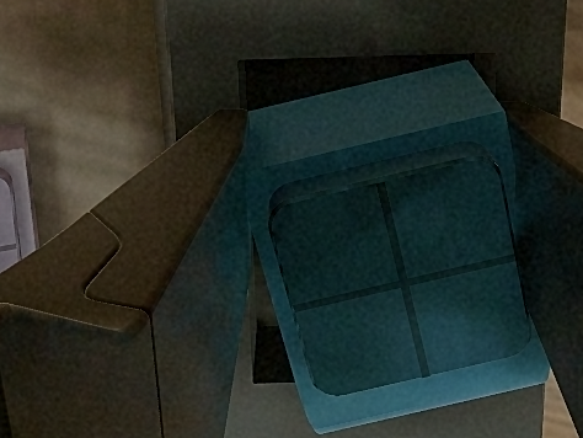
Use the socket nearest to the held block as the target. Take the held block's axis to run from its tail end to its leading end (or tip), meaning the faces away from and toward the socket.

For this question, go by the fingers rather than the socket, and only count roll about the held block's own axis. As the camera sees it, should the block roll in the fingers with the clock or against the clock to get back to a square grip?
with the clock
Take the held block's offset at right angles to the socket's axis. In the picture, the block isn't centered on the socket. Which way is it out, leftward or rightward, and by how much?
Rightward, 2.8 mm
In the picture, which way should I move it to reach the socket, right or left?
left
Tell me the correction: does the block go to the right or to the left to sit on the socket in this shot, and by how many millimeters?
To the left, 2.8 millimeters
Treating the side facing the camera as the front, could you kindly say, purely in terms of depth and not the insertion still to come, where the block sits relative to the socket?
Behind it
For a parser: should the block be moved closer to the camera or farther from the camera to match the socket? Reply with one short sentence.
It should be moved closer to the camera.
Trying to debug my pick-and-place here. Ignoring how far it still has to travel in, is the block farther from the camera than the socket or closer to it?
Farther
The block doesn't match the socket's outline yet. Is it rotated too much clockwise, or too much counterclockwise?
It's rotated too much counterclockwise.
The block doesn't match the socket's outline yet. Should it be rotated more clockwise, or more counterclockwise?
It should be rotated more clockwise.
